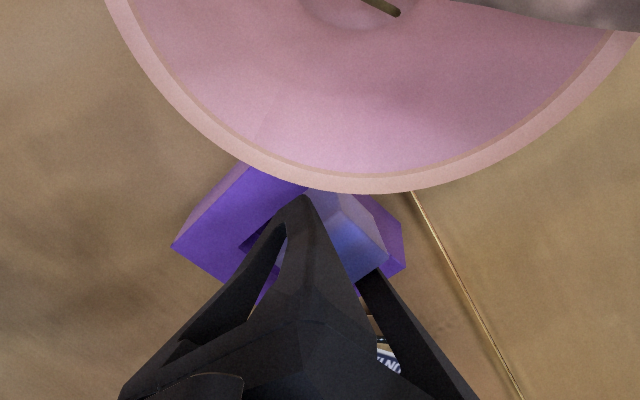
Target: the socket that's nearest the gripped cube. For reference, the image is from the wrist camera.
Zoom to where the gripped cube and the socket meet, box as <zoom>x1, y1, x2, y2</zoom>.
<zoom>210, 10, 550, 350</zoom>
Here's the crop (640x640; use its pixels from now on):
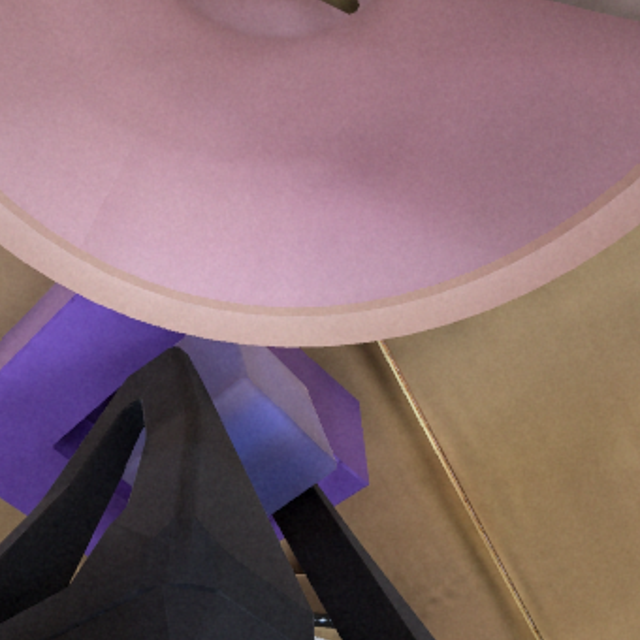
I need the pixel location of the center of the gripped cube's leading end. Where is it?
(212, 388)
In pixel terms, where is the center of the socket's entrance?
(140, 448)
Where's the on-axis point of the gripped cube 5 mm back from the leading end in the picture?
(215, 402)
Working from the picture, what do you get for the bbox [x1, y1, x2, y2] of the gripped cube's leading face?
[115, 302, 307, 464]
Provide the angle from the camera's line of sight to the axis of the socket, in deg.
42
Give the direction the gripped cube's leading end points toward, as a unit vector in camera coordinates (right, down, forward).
[-0.11, -0.52, 0.85]
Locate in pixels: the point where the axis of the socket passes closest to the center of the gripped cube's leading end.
(136, 463)
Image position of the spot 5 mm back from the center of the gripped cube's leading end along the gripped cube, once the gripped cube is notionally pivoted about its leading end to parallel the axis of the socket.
(210, 402)
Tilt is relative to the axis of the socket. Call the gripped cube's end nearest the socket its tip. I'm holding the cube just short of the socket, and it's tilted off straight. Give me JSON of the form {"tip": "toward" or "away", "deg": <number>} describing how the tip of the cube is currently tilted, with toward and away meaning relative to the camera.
{"tip": "away", "deg": 4}
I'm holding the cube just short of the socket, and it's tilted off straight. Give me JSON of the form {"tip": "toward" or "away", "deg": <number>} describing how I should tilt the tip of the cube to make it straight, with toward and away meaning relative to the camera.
{"tip": "toward", "deg": 4}
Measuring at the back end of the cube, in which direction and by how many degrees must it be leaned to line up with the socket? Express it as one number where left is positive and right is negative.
+11°
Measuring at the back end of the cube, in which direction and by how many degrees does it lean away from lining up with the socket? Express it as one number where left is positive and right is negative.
-11°
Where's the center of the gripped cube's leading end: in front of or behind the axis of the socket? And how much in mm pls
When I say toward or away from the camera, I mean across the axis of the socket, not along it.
25 mm in front
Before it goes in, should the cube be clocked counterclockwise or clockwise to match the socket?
counterclockwise
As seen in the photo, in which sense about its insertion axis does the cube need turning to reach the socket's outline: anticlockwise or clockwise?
anticlockwise
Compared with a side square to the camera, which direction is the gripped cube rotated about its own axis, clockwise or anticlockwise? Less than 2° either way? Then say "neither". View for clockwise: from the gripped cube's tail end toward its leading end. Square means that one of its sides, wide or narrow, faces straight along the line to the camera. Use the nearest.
Anticlockwise
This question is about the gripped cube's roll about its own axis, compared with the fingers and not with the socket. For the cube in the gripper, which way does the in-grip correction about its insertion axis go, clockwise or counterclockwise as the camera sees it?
counterclockwise
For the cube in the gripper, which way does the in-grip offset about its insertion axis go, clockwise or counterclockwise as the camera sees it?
clockwise
